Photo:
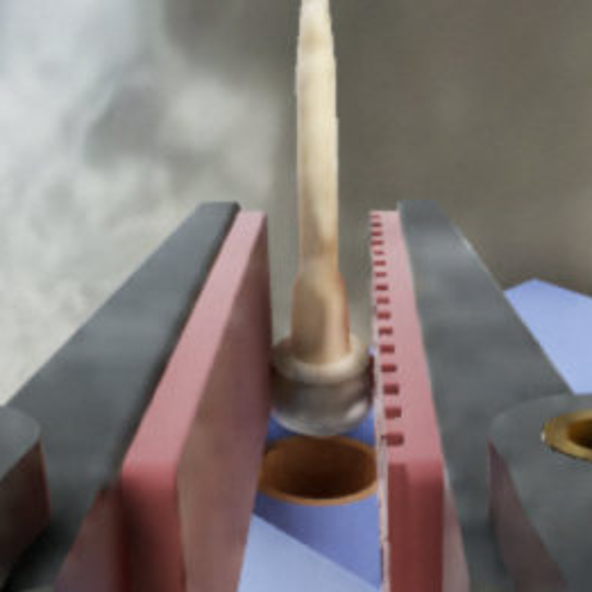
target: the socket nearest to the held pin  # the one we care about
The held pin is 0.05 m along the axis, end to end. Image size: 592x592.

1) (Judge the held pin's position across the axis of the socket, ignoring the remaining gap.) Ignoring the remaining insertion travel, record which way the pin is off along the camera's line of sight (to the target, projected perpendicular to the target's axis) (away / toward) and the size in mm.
Away, 4.9 mm
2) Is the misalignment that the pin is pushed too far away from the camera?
Yes
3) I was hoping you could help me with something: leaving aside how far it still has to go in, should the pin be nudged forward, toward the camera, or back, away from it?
forward
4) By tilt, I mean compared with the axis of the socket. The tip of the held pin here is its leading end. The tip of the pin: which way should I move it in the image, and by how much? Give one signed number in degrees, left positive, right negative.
2°
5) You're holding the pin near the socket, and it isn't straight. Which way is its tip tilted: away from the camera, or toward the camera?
away
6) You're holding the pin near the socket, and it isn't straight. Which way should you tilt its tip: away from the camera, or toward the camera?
toward
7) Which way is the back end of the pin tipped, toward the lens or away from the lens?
Toward the lens
